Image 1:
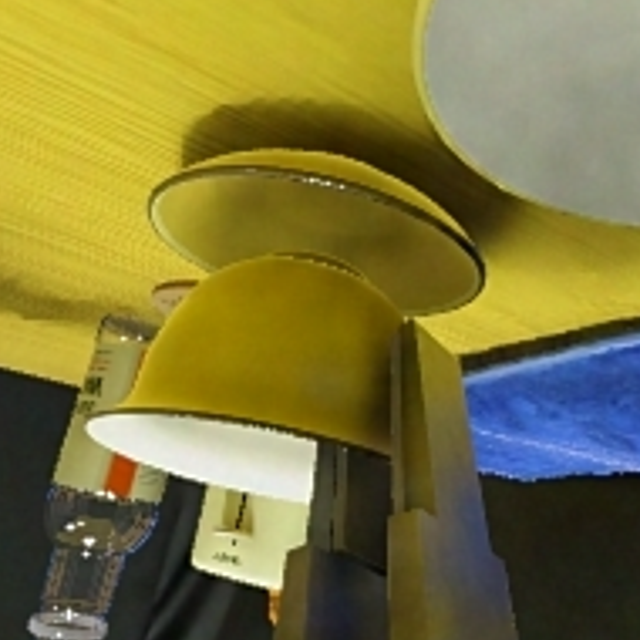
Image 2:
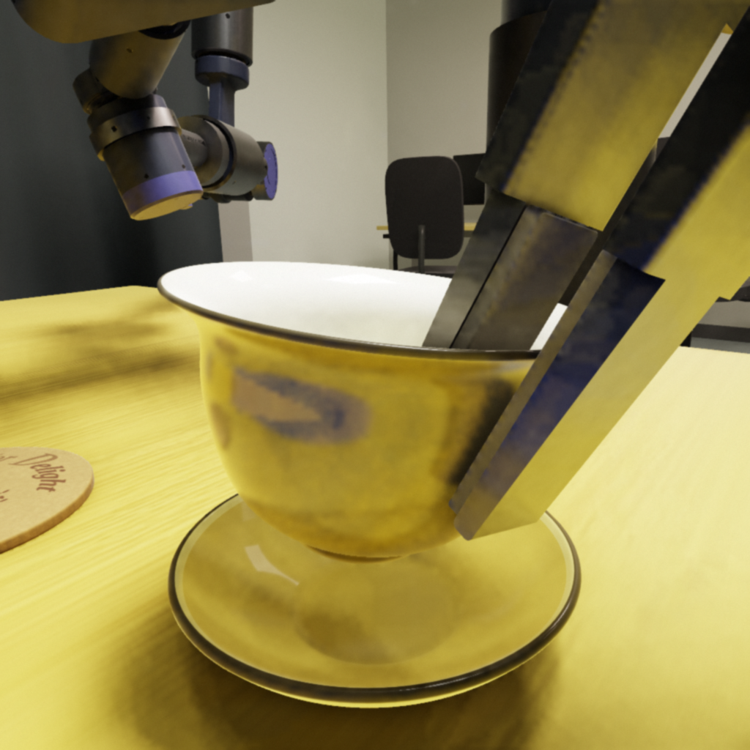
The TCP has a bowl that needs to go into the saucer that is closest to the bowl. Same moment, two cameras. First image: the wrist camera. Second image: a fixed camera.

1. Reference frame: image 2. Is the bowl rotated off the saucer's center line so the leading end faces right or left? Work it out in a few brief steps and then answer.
Leading end at (357, 523)
50 mm back along its center line: (381, 319)
If it were straight, that would be at (351, 317)
The difference has a component of 29.9 px right
At about 4.61 px/mm, that's 29.9 / 4.61 = 6.5 mm
Its tail end leans asin(6.5 / 50) = 7° that way, so its leading end points left
So: Left
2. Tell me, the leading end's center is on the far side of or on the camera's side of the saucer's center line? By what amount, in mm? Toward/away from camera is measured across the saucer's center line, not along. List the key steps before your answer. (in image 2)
Image 2: leading end at (357, 523), saucer at (373, 540)
Image 1: leading end at (313, 280), saucer at (317, 261)
Let g be the gap along the axis, d the offset away from image 2's camera, and s the offset to the right in image 2
s ≈ -3.7 mm
In image 2 it looks 4.1 mm out along the axis: 0.86 g + 0.52 d + 0.01 s = 4.1
In image 1 it looks 0.1 mm across the axis (right is positive): -0.97 d - 0.23 s = 0.1
Solving: g = 4.3 mm, d = 0.8 mm
So: 0.8 mm to the far side
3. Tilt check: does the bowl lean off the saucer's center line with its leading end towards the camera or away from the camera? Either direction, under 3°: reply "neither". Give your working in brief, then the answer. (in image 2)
If it were straight, the bowl would be seen about 60° from end-on
It's seen about 59° from end-on
Its tail end leans 60 - 59 = 1° towards the camera, so its leading end points away from the camera
So: neither
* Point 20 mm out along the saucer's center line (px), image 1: (302, 328)
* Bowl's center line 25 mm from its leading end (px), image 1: (294, 360)
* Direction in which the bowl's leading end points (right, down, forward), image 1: [0.17, -0.91, 0.39]
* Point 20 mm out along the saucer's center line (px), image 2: (371, 463)
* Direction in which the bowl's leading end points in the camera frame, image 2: [-0.11, 0.95, 0.28]
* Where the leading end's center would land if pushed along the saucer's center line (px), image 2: (358, 539)
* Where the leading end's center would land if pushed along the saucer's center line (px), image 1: (316, 266)
